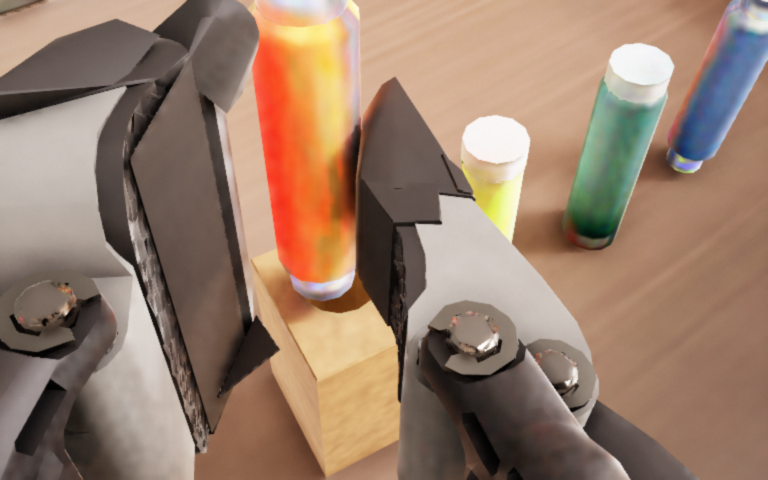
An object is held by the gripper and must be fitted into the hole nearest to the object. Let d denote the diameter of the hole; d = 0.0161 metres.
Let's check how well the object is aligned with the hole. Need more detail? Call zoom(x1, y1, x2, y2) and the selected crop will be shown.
zoom(80, 0, 470, 390)
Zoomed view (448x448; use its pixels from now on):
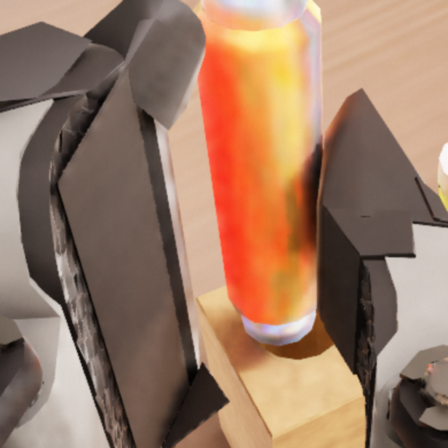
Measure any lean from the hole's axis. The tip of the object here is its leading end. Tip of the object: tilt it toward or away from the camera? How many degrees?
Away, 5°
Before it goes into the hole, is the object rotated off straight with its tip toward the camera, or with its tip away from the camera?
It's rotated with its tip toward the camera.
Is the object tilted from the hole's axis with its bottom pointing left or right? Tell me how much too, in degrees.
0°
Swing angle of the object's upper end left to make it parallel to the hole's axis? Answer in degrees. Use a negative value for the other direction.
0
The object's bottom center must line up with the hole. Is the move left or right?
right
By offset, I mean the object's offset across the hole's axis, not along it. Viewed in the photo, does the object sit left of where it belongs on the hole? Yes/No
Yes
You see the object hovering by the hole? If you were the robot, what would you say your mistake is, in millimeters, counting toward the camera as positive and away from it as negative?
+3.1 mm
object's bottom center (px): (278, 316)
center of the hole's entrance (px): (297, 319)
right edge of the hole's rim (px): (344, 316)
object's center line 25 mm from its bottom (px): (270, 204)
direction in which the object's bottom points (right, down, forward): [-0.01, 0.67, 0.74]
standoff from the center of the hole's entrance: 5.7 mm
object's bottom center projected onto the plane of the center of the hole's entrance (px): (279, 335)
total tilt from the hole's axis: 5°
